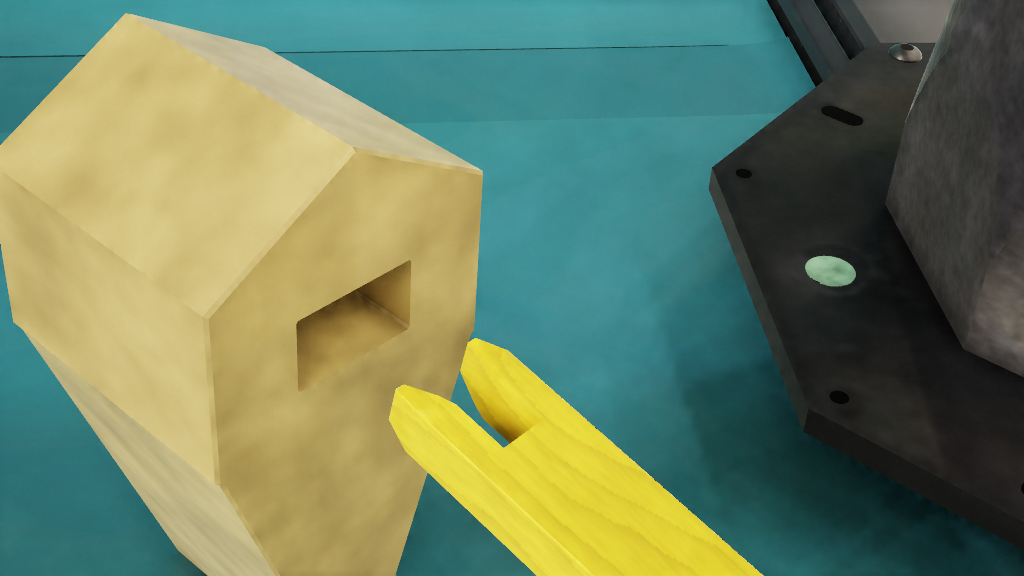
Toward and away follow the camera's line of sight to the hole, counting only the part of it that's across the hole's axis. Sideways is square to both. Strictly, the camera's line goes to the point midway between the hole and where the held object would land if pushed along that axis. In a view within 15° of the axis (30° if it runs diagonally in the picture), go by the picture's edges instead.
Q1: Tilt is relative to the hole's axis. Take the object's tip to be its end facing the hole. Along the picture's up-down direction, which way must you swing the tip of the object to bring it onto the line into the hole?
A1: Downward
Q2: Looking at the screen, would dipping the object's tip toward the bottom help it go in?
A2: Yes
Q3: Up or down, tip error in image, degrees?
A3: Up 8°
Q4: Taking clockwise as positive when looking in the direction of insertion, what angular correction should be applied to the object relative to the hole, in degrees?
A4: 2°
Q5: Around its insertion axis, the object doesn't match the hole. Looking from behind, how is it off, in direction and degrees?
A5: Counter-clockwise by 2°
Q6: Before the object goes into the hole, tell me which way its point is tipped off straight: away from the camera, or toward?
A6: Toward
